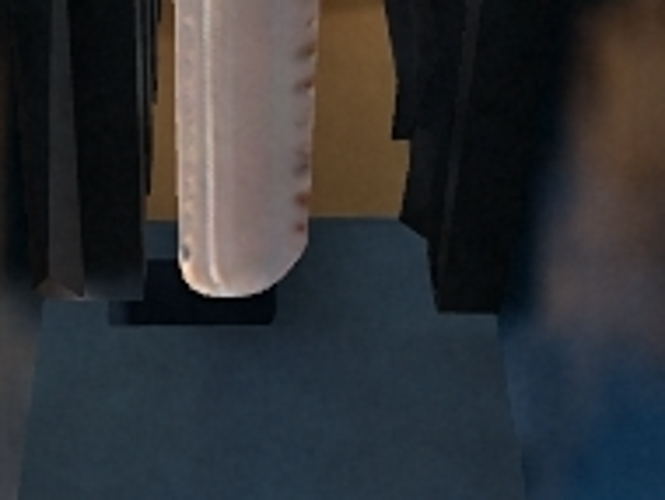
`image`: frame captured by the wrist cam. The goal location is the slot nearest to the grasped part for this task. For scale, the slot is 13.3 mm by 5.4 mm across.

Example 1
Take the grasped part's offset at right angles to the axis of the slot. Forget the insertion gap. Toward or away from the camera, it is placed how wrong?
Too much toward the camera

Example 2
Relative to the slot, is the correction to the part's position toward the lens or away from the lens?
Away from the lens

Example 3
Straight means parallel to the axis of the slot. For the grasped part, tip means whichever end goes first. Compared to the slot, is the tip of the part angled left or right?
Left.

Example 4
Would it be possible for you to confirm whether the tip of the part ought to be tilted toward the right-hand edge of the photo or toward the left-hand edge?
It ought to be tilted toward the right-hand edge.

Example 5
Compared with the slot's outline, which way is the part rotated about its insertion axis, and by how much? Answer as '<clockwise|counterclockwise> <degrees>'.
counterclockwise 14

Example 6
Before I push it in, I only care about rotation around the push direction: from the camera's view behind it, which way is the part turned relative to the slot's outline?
Counterclockwise

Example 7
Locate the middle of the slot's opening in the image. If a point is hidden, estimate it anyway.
(191, 291)

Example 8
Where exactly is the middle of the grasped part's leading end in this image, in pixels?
(238, 286)

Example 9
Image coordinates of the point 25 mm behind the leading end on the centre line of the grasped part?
(242, 62)

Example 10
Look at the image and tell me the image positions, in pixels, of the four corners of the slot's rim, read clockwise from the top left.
(113, 260), (276, 257), (275, 324), (104, 326)

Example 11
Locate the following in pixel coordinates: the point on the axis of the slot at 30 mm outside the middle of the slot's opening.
(135, 21)

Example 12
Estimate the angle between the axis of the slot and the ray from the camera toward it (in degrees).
34°

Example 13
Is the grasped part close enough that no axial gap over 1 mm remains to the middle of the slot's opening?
Yes

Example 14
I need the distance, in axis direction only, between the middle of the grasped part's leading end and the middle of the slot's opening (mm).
0.3 mm

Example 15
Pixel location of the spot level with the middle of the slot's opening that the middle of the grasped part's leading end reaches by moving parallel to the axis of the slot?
(238, 289)
